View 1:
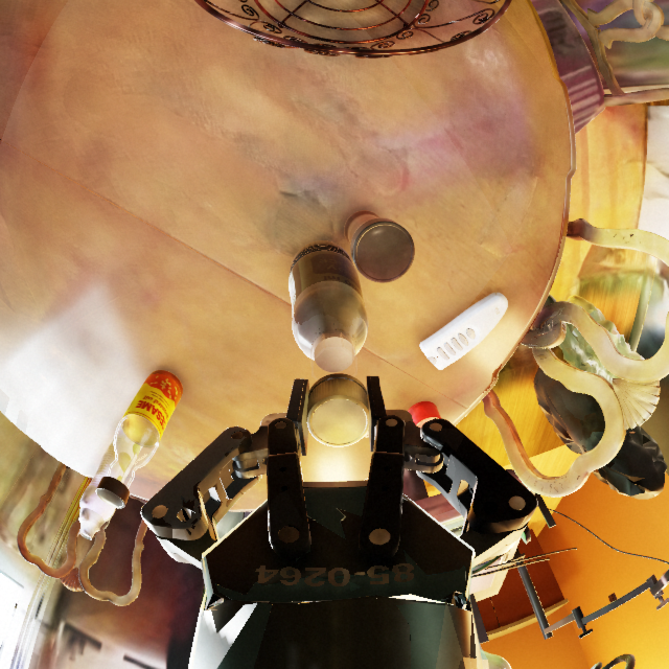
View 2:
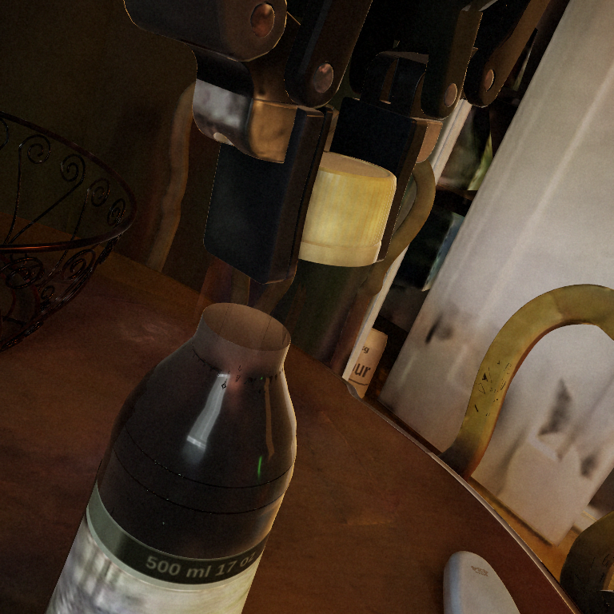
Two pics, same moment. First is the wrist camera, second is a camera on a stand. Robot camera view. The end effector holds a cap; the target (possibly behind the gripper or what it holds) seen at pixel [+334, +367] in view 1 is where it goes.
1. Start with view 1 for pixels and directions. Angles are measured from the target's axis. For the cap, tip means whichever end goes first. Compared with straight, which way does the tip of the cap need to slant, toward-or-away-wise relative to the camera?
Toward the camera
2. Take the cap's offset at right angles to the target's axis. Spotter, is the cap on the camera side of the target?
No
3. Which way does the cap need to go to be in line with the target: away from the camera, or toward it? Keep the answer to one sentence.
It needs to go toward the camera.
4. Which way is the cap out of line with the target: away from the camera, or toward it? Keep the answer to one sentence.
It is out of line away from the camera.
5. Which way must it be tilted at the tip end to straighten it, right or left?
left
